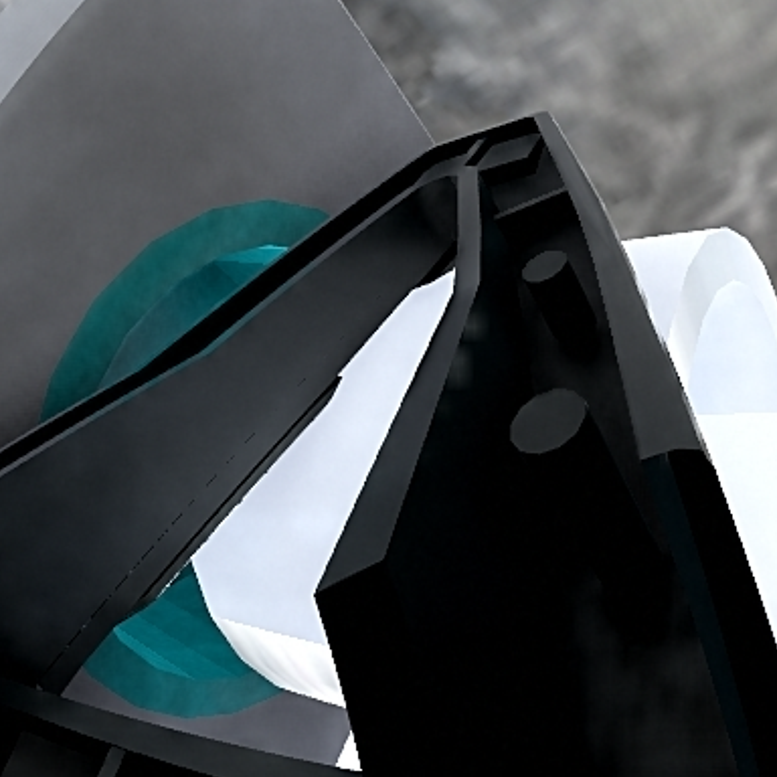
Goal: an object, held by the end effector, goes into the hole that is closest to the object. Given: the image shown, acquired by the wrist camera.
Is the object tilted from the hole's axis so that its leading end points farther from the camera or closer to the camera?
farther
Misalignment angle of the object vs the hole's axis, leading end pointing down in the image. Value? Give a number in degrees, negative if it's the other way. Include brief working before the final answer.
Leading end at [355, 495]
30 mm back along its center line: [615, 506]
If it were straight, that would be at [616, 574]
The difference has a component of 63.6 px up in the image
At about 11.52 px/mm, that's 63.6 / 11.52 = 5.5 mm
Its rear end leans asin(5.5 / 30) = 11° that way, so its leading end points down in the image
Answer: +11
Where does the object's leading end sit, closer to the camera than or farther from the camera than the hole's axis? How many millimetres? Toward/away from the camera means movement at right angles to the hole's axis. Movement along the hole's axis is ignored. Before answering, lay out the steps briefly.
Leading end at [355, 495], hole at [269, 472]
Gap along the axis ≈ 5.2 mm
Pushed straight in, it lands at [320, 483]
Its miss has a component of 52.4 px farther from the camera
Scale that way ≈ 6.26 px/mm
Offset = 52.4 / 6.26 = 8.4 mm
Answer: farther, 8.4 mm
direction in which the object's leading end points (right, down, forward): [-0.81, 0.03, 0.59]
